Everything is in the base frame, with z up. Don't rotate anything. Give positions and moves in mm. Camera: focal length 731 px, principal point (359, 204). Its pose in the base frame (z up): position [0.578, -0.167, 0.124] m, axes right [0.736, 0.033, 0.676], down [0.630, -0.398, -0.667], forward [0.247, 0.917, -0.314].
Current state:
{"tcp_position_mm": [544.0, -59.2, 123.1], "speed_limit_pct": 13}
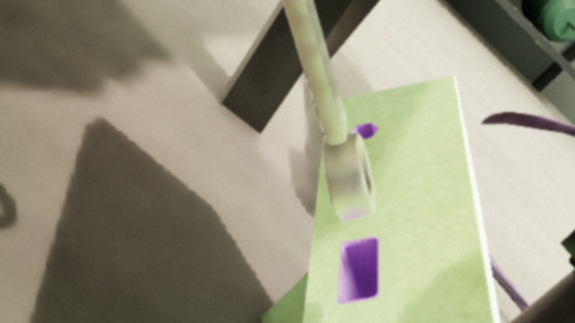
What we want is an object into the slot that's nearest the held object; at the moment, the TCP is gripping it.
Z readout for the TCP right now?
123.1
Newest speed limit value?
13%
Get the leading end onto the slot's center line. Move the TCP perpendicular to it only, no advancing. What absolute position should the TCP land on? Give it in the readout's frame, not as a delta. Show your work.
Now at [544.0, -59.2, 123.1]
Move by [-0.3, -5.8, -3.3]
x: 544.0 - 0.3 = 543.7
y: -59.2 - 5.8 = -65.0
z: 123.1 - 3.3 = 119.8
So: [543.7, -65.0, 119.8]
